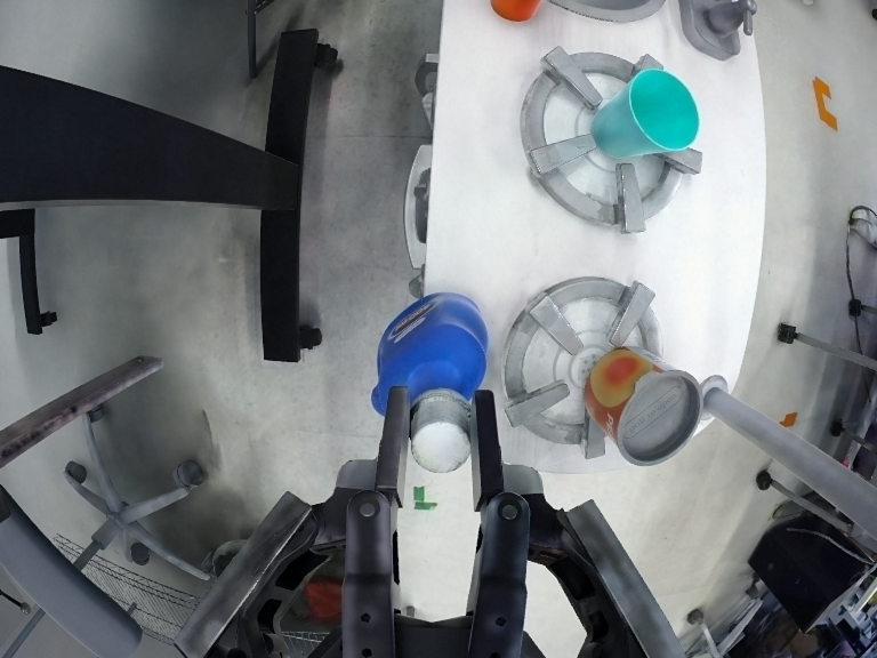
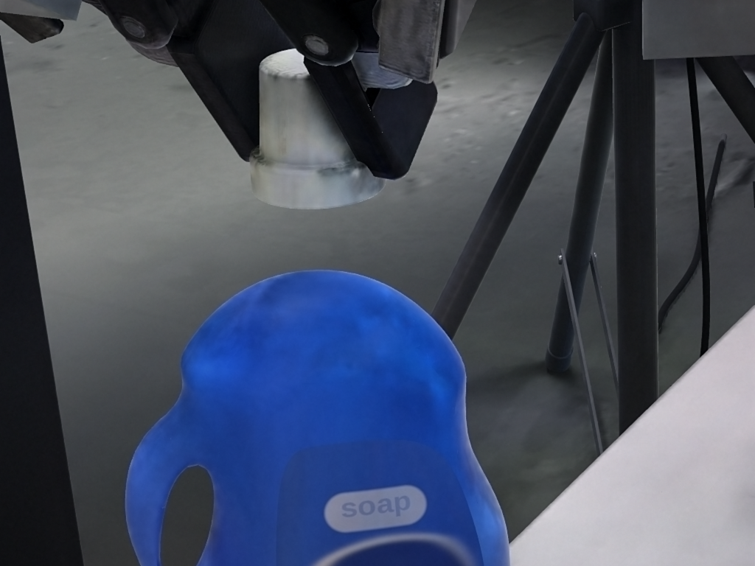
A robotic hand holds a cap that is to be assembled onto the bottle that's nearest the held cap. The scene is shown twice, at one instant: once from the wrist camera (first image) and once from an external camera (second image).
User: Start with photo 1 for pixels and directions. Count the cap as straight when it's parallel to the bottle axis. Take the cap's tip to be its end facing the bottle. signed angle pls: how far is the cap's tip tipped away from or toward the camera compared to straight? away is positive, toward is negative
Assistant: +4°

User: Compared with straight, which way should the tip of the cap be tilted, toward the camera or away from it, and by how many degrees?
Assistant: Toward the camera, 4°

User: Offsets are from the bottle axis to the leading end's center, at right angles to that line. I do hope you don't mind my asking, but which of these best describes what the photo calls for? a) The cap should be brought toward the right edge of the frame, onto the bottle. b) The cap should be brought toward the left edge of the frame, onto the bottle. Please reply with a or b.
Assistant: b

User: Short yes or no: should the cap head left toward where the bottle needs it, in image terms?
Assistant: Yes

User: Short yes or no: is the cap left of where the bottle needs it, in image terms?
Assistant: No
